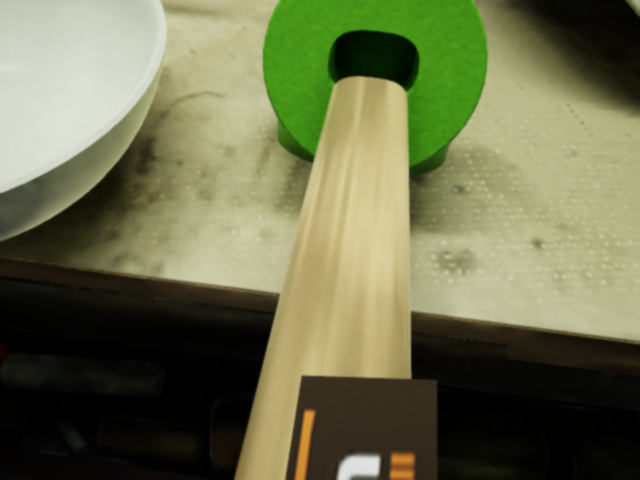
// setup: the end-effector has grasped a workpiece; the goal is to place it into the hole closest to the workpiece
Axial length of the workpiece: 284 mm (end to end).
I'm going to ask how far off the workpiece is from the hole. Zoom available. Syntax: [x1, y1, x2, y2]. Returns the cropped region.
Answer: [180, 0, 480, 300]
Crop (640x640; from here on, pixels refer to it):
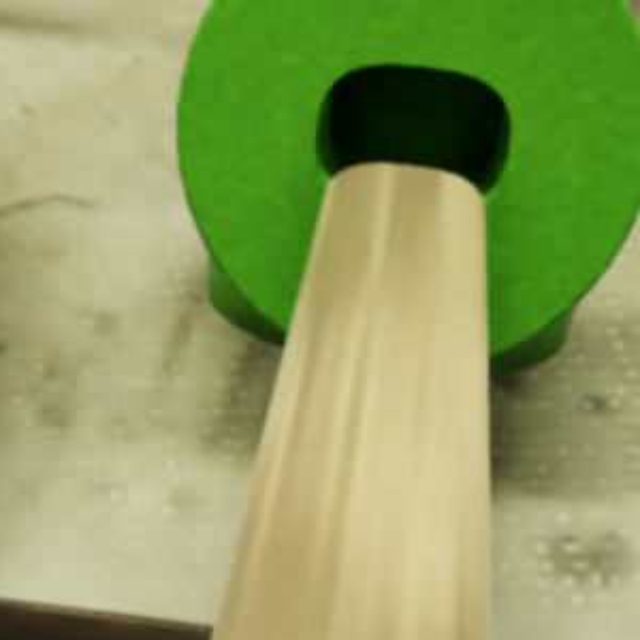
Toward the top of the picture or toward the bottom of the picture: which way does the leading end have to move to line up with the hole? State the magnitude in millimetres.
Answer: up, 9.6 mm
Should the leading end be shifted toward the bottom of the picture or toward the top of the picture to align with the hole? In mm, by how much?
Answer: up, 9.6 mm
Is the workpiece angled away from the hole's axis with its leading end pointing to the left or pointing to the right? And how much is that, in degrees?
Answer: right, 1°
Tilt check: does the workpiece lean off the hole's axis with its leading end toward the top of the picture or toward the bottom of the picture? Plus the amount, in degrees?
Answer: up, 9°
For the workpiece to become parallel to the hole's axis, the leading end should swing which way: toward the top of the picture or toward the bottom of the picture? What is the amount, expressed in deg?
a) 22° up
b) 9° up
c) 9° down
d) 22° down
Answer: c
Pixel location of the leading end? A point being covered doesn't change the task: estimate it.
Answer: (401,221)
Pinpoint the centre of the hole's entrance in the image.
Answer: (412,142)
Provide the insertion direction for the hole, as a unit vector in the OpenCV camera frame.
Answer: [0.10, -0.41, 0.91]
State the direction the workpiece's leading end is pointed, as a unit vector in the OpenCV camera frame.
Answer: [0.11, -0.54, 0.83]
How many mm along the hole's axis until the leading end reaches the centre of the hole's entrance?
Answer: Hard to tell from nearly end-on: about 0 to 7 mm. A side view would settle it.
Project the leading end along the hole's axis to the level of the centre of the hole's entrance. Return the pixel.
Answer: (402,213)
